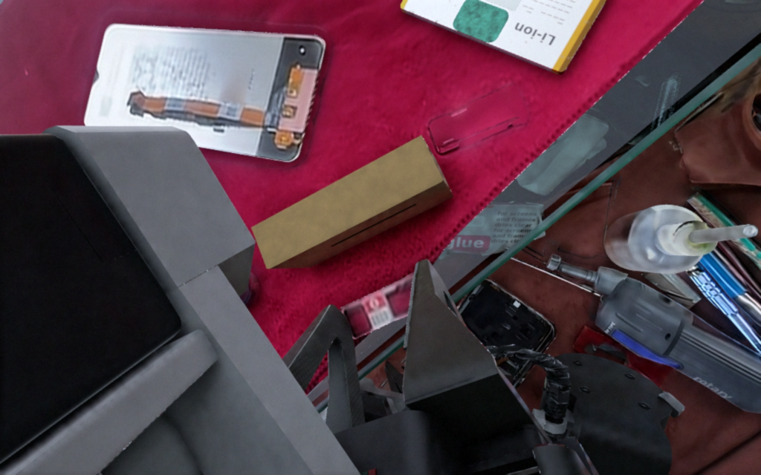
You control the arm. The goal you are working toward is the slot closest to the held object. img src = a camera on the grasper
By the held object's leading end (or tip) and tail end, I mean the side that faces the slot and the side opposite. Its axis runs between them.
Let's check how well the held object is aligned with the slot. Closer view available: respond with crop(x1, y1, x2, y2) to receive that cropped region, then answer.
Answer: crop(260, 130, 490, 360)
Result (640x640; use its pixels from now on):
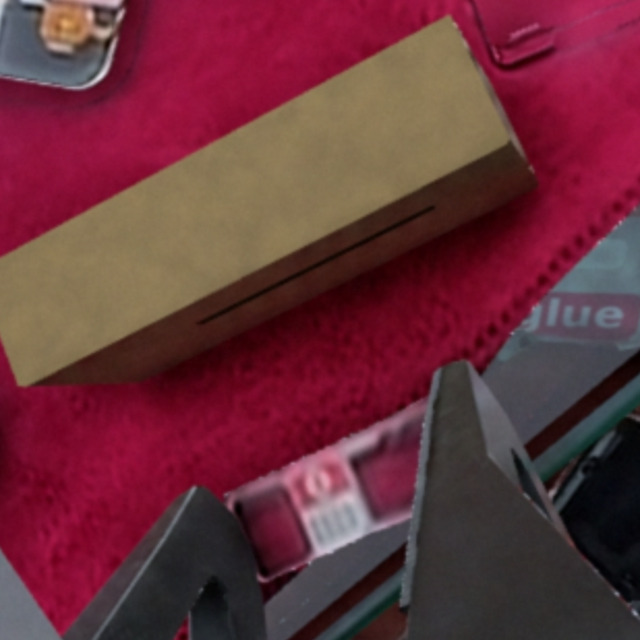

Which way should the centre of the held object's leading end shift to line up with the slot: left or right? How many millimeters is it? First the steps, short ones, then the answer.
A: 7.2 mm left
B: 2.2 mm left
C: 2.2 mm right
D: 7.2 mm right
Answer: Leading end at (336, 437), slot at (312, 267)
Gap along the axis ≈ 27.2 mm
Pushed straight in, it lands at (267, 277)
Its miss has a component of 45.3 px left
Scale that way ≈ 6.28 px/mm
Offset = 45.3 / 6.28 = 7.2 mm
=> D

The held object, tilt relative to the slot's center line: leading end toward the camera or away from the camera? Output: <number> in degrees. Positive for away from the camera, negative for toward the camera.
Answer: -1

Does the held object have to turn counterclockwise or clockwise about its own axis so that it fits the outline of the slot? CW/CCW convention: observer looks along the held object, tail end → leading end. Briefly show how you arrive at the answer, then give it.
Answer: Across its leading end, its midline runs from (222, 490) to (458, 380)
Matched to the slot, that would run from (219, 492) to (460, 380)
So it's rolled about 4° counterclockwise
=> clockwise

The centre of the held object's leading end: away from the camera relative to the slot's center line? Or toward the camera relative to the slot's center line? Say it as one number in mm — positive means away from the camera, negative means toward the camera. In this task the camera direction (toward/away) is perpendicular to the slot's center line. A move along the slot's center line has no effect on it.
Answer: -6.3

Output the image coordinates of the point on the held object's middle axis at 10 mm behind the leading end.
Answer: (363, 498)

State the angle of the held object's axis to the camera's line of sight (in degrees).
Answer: 88 deg

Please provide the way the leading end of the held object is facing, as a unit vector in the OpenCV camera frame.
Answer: [-0.41, -0.90, 0.15]

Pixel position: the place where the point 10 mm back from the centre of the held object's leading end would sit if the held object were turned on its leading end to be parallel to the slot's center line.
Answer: (362, 498)
